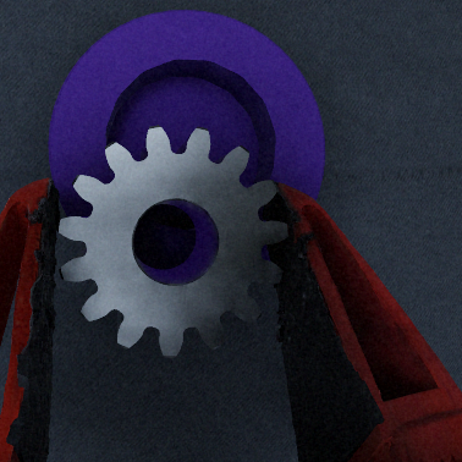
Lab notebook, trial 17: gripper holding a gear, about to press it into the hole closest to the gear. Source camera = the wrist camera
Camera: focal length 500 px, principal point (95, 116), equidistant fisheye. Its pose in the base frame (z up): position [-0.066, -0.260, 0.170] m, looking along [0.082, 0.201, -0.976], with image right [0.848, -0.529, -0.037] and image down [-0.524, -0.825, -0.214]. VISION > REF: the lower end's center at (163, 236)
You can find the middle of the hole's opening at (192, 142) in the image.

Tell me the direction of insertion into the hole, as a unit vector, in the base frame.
[0.00, 0.00, -1.00]

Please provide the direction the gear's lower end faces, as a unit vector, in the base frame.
[0.02, 0.01, -1.00]

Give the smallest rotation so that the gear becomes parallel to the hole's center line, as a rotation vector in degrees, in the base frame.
[0, 1, 0]

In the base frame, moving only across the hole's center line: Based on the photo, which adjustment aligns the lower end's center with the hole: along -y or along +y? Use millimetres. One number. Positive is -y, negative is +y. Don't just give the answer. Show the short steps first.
Move right ≈ 8.3 mm, along [0.85, -0.53, 0.00]
Move toward the bottom of the picture ≈ -22.7 mm, along [-0.53, -0.85, 0.00]
y: 8.3 × -0.53 + -22.7 × -0.85 = 14.9 mm
=> -14.9

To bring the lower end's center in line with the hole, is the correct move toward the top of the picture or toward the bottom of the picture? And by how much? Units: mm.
Up, 22.7 mm

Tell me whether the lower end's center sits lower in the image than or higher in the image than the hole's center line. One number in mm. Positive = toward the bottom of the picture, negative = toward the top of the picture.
22.7

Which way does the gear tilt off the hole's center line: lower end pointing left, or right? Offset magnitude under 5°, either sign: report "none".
none

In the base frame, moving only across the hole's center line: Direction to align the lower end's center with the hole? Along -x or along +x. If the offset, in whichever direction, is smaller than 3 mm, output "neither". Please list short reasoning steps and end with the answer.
Move right ≈ 8.3 mm, along [0.85, -0.53, 0.00]
Move toward the bottom of the picture ≈ -22.7 mm, along [-0.53, -0.85, 0.00]
x: 8.3 × 0.85 + -22.7 × -0.53 = 19.1 mm
=> +x

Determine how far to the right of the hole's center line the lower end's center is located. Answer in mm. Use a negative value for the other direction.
-8.3

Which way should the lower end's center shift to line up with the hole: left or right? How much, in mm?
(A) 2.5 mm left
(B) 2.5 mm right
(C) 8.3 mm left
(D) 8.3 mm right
D

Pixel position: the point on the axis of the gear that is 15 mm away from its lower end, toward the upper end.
(169, 239)

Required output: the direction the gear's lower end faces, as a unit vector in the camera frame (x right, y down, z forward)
[0.05, 0.20, 0.98]

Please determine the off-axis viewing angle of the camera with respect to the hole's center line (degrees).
13°

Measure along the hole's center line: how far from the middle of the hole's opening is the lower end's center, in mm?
Can't tell exactly from nearly end-on: about 0 to 13 mm. A look from the side would settle it.

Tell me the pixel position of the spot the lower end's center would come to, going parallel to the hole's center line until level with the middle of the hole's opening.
(160, 236)

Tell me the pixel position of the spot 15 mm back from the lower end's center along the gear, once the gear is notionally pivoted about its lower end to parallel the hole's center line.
(170, 238)

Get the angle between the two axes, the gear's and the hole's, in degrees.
1°
